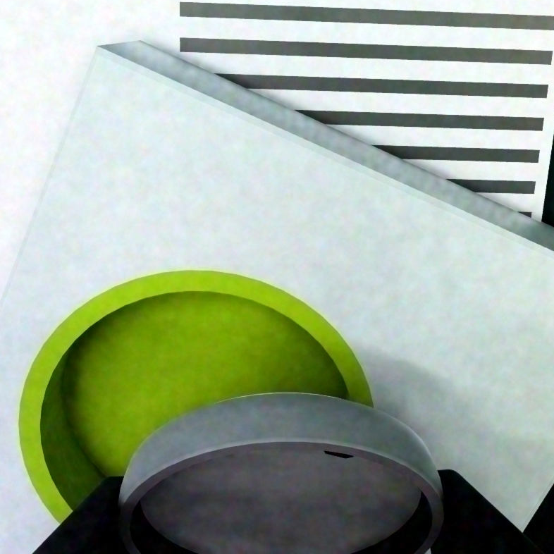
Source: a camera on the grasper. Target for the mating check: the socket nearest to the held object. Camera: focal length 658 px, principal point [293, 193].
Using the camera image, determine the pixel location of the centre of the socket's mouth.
[198, 436]
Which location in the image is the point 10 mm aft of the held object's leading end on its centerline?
[282, 539]
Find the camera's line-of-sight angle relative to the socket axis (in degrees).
35°
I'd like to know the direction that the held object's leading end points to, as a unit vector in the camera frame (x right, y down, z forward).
[-0.03, -0.61, 0.79]
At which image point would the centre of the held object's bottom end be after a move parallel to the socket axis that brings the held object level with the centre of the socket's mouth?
[280, 431]
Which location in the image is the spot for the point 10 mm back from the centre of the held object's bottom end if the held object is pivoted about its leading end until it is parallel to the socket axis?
[282, 520]
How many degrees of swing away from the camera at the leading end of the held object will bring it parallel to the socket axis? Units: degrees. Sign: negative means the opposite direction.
23
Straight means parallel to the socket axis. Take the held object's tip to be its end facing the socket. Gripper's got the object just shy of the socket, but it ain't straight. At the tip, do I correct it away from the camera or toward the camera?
Away
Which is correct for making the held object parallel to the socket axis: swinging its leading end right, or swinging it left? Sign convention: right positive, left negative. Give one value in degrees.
2
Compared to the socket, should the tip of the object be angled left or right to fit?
Right.
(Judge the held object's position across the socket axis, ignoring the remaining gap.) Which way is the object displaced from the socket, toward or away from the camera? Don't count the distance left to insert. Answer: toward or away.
toward
